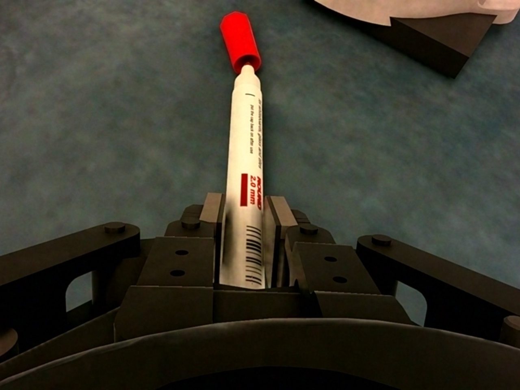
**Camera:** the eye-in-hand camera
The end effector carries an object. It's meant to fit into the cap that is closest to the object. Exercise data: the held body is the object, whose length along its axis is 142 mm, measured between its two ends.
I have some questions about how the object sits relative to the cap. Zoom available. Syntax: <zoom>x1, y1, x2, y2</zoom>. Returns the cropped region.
<zoom>190, 30, 290, 130</zoom>
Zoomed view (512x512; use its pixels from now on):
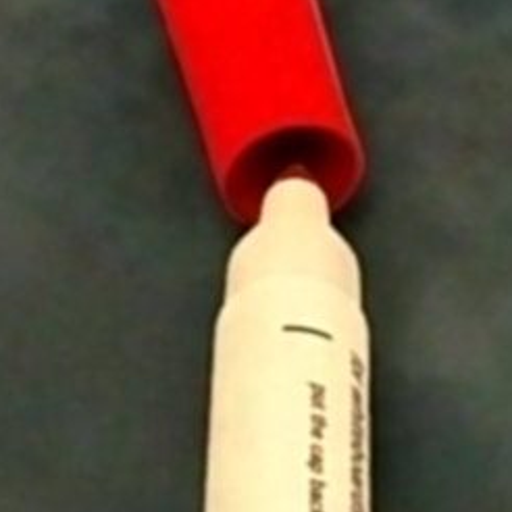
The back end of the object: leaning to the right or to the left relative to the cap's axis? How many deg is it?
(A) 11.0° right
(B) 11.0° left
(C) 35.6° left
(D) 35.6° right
B
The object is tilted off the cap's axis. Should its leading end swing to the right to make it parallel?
no
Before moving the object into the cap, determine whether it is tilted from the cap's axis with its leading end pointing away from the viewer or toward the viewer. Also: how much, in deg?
12.3° away
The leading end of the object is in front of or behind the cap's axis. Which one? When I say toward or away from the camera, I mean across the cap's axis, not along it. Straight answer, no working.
in front
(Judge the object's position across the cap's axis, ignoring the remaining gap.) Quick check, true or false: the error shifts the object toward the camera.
True
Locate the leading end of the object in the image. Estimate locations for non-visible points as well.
(296, 170)
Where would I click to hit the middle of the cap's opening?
(292, 177)
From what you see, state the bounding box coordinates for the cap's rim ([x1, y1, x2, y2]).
[229, 126, 354, 224]
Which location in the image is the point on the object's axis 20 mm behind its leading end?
(293, 294)
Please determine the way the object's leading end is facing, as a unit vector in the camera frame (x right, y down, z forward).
[0.00, -0.80, 0.61]
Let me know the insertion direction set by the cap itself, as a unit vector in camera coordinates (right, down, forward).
[-0.23, -0.86, 0.45]
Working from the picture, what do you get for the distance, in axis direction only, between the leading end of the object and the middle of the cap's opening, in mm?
1.5
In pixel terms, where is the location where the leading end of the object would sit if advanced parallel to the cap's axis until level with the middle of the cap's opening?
(292, 159)
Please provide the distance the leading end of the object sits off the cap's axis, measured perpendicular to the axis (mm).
2.3
